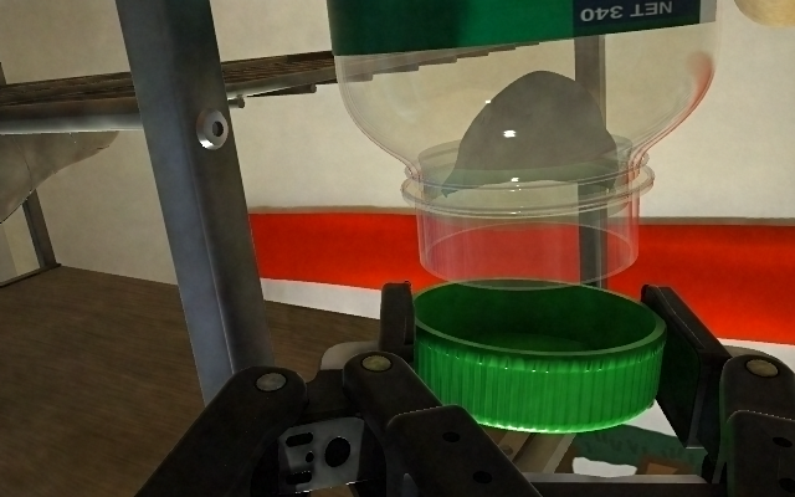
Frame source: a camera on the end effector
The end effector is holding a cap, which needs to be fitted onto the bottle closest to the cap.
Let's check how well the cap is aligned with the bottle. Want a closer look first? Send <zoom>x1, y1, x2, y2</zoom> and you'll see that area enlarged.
<zoom>335, 37, 795, 497</zoom>
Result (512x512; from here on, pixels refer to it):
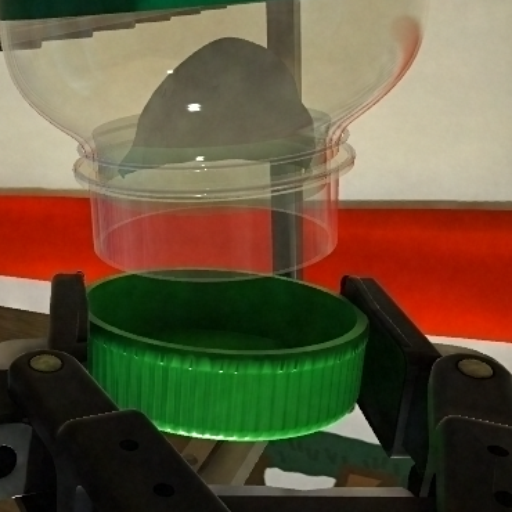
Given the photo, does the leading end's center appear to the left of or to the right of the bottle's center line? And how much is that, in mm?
right, 0.4 mm
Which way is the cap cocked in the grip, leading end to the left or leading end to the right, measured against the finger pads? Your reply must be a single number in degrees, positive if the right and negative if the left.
0
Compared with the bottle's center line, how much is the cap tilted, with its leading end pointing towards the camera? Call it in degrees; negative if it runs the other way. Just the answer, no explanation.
-7
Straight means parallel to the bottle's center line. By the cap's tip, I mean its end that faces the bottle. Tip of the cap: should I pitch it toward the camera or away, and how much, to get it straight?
Toward, 7°
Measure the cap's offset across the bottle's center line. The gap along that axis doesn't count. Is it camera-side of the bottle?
Yes.
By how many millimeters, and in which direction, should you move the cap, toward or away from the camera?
6.7 mm away from the camera
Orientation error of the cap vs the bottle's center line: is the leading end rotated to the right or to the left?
right
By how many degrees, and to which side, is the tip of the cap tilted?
5° to the right
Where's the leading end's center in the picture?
[216, 303]
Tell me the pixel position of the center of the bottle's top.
[211, 238]
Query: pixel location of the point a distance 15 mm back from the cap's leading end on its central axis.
[212, 370]
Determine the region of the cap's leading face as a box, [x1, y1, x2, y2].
[74, 267, 369, 355]
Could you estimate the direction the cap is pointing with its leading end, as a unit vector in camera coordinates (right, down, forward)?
[0.01, -0.98, -0.21]
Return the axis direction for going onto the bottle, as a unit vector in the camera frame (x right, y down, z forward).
[-0.10, -0.95, -0.31]
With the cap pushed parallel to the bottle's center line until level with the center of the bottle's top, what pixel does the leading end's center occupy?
[214, 249]
